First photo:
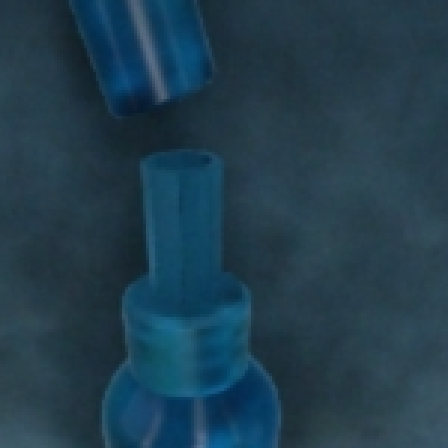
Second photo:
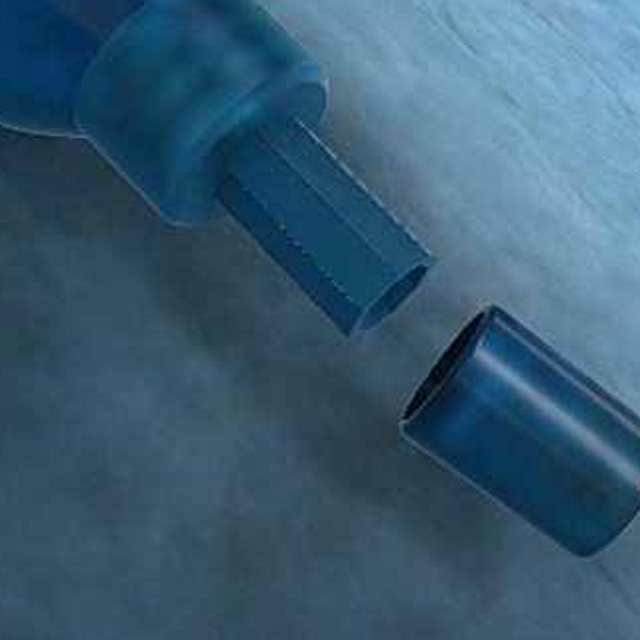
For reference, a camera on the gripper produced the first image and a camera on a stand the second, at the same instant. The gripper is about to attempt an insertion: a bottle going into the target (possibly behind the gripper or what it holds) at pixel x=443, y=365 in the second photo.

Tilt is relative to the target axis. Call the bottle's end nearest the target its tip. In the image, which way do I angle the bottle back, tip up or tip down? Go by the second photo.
Tip up
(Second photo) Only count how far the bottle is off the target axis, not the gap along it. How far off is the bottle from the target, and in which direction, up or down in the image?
2.7 mm up
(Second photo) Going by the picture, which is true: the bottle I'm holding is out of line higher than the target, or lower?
higher
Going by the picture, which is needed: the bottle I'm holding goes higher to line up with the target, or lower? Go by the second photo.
lower
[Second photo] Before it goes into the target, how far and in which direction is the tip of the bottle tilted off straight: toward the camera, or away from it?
15° toward the camera
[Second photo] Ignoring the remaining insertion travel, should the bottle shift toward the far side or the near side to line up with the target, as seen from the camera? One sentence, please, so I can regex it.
It should shift toward the far side.
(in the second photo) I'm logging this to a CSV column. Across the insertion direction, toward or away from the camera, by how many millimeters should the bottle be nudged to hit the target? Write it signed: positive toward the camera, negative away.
-1.4
